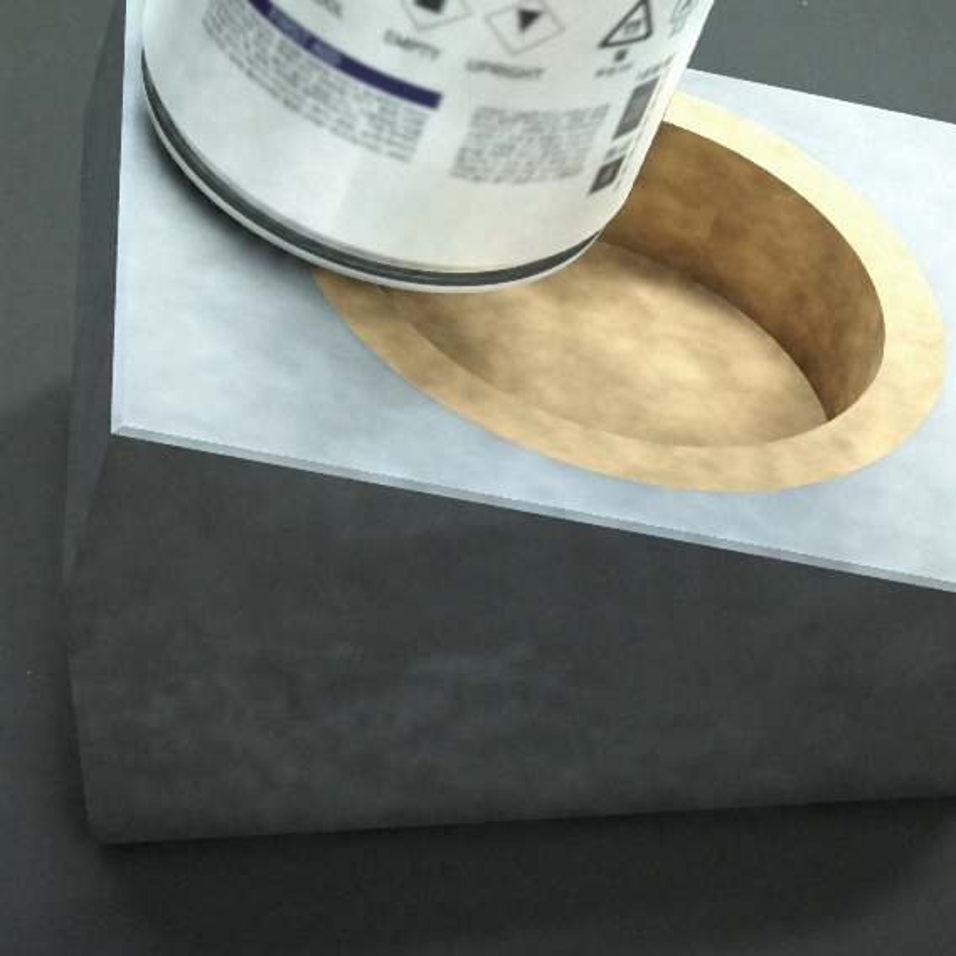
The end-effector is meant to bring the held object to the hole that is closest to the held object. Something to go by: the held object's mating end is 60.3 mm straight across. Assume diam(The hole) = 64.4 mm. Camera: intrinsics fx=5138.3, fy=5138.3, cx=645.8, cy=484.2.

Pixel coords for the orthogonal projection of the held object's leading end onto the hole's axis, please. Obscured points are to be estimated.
(630,245)
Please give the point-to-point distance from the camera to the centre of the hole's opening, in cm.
59.9 cm
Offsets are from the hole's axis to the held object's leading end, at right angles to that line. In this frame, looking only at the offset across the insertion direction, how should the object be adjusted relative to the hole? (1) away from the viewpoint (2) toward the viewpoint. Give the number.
2
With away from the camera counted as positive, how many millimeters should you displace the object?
-7.7 mm
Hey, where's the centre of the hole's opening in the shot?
(622,265)
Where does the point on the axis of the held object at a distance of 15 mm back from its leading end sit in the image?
(417,25)
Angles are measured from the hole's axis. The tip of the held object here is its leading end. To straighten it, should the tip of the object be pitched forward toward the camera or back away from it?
The tip should be pitched forward toward the camera.
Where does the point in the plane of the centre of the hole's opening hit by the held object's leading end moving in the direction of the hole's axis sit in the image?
(373,141)
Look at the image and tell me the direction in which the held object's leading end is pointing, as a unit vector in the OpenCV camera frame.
[-0.32, 0.68, 0.65]
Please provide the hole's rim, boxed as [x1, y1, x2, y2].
[354, 96, 883, 447]
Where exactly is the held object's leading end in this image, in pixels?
(379,120)
